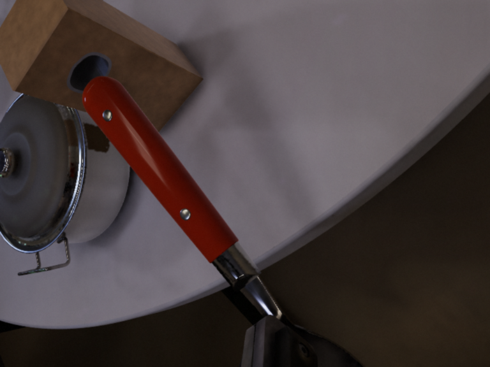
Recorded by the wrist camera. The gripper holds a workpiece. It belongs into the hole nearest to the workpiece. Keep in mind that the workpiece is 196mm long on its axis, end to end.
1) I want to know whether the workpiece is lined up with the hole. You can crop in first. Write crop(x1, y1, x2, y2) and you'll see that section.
crop(30, 30, 240, 240)
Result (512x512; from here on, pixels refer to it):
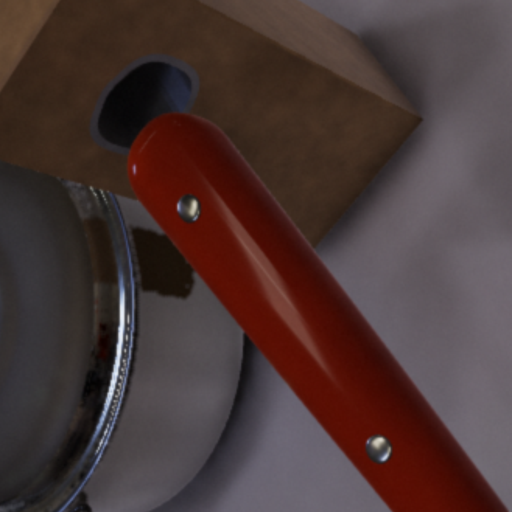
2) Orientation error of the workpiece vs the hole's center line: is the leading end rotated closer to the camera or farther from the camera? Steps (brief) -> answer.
If it were straight, the workpiece would be seen about 43° from end-on
It's seen about 59° from end-on
Its tail end leans 59 - 43 = 16° farther from the camera, so its leading end points closer to the camera
Answer: Closer
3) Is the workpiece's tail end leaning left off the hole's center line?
No
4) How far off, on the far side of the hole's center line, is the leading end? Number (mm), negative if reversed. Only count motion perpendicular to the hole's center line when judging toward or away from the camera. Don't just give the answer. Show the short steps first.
Leading end at (151, 128), hole at (145, 106)
Gap along the axis ≈ 14.3 mm
Pushed straight in, it lands at (120, 76)
Its miss has a component of 37.9 px closer to the camera
Scale that way ≈ 4.61 px/mm
Offset = 37.9 / 4.61 = 8.2 mm
Answer: -8.2
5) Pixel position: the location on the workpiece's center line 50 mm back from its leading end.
(330, 355)
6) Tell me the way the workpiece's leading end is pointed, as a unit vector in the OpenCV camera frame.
[-0.63, -0.77, 0.13]
